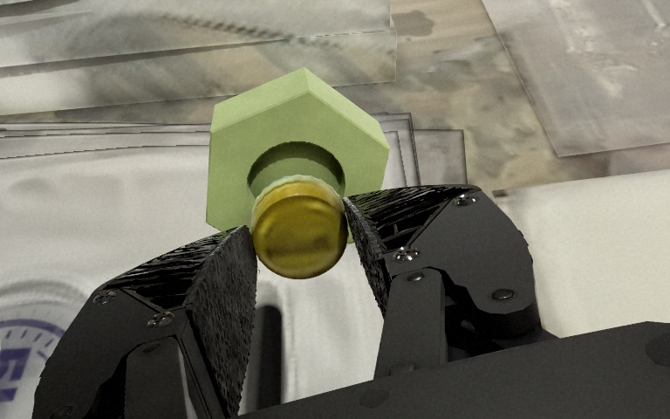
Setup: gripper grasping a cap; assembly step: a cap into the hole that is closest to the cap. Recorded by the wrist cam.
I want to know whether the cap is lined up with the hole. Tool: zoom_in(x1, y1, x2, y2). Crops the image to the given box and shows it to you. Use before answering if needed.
zoom_in(210, 50, 410, 250)
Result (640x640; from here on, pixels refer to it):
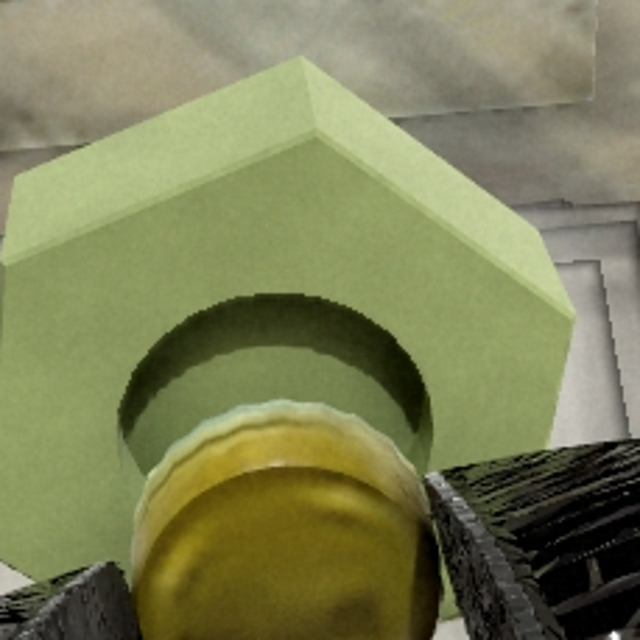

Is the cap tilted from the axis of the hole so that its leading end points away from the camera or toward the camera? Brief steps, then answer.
If it were straight, the cap would be seen about 31° from end-on
It's seen about 25° from end-on
Its rear end leans 31 - 25 = 6° toward the camera, so its leading end points away from the camera
Final answer: away

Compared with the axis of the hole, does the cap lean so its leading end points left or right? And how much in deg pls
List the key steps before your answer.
Leading end at (283, 540)
10 mm back along its center line: (288, 587)
If it were straight, that would be at (289, 597)
The difference has a component of 0.4 px left
At about 11.22 px/mm, that's 0.4 / 11.22 = 0.0 mm
Its rear end leans asin(0.0 / 10) = 0° that way
Final answer: 0°

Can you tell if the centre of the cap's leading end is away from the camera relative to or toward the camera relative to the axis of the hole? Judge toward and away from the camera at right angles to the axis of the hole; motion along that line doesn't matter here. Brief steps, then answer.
Leading end at (283, 540), hole at (276, 438)
Gap along the axis ≈ 17.3 mm
Pushed straight in, it lands at (273, 452)
Its miss has a component of 13.6 px away from the camera
Scale that way ≈ 8.69 px/mm
Offset = 13.6 / 8.69 = 1.6 mm
Final answer: away

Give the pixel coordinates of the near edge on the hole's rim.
(259, 292)

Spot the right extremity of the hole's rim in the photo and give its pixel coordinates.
(433, 420)

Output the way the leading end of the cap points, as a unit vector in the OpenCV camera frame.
[-0.10, -0.41, 0.91]
